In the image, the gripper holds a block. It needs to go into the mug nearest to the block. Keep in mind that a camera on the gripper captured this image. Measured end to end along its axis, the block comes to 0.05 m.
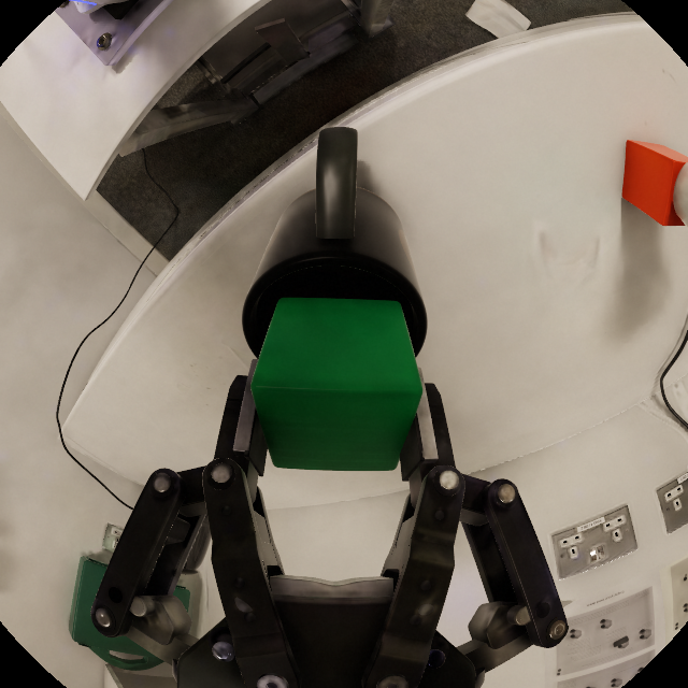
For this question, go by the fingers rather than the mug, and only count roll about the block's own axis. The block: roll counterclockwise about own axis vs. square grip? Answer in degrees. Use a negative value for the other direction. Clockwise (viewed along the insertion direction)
+1.0
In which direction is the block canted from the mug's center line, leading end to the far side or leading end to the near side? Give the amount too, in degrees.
Far side, 6.8°
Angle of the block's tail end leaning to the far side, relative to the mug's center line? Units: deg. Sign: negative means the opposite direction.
-6.8
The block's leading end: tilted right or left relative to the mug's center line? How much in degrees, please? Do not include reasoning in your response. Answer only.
Left, 0.6°
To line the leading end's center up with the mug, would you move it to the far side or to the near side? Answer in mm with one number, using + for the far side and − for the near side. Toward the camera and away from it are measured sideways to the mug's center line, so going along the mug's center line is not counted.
+0.4
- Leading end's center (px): (338, 344)
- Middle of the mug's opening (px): (333, 339)
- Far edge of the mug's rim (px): (331, 389)
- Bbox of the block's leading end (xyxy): [278, 295, 400, 383]
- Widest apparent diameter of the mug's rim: 169 px
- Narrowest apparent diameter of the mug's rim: 123 px
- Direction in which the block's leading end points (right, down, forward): [0.00, -0.63, 0.78]
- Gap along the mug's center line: 3.6 mm
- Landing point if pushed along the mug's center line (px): (338, 339)
